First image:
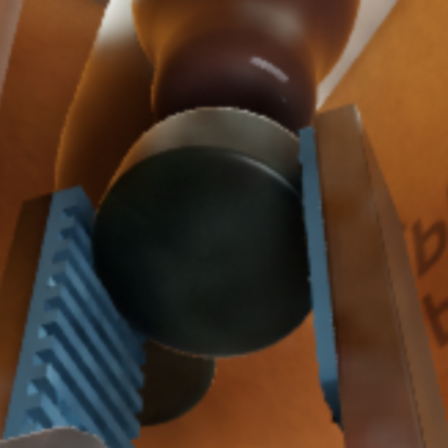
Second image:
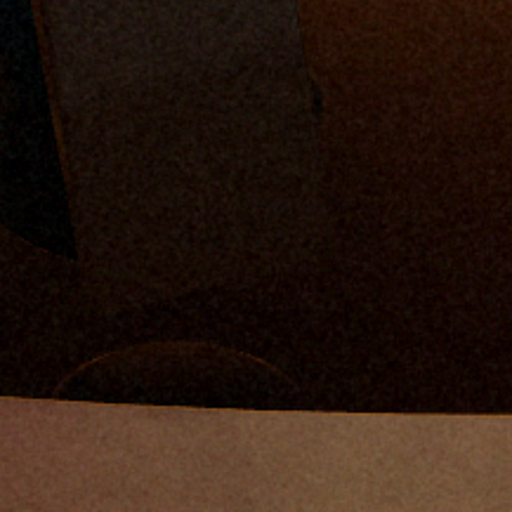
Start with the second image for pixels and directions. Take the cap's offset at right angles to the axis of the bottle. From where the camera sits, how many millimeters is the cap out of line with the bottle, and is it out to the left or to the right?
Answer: 3.1 mm, to the left
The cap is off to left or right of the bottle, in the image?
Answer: Left
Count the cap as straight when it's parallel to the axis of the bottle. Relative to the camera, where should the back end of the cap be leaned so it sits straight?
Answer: Toward the camera
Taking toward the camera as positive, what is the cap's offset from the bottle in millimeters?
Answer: -0.9 mm
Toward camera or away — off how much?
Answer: 0.9 mm away from the camera.
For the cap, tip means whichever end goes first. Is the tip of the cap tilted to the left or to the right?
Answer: The tip is tilted to the left.
